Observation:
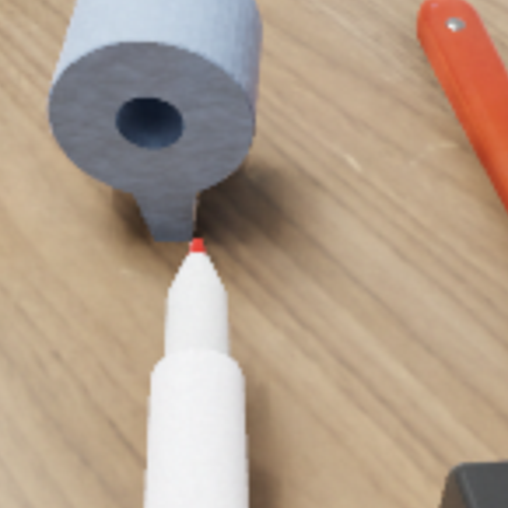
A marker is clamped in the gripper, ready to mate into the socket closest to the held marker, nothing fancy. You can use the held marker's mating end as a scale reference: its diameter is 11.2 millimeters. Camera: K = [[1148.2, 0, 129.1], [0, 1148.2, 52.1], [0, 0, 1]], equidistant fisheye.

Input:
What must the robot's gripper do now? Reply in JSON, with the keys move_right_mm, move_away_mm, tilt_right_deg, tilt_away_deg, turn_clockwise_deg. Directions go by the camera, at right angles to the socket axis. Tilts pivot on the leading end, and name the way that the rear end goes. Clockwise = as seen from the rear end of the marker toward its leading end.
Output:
{"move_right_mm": -13.3, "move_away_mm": -6.4, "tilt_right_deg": -5, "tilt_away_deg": 8, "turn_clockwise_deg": 0}
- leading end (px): [197, 239]
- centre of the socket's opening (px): [149, 123]
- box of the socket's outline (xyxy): [115, 96, 184, 149]
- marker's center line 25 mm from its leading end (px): [197, 326]
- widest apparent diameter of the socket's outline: 70 px
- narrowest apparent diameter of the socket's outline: 52 px
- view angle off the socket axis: 41.9°
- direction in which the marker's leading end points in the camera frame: [0.05, -0.50, 0.87]
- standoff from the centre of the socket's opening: 25 mm
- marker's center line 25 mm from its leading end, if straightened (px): [183, 338]
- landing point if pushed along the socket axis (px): [208, 155]
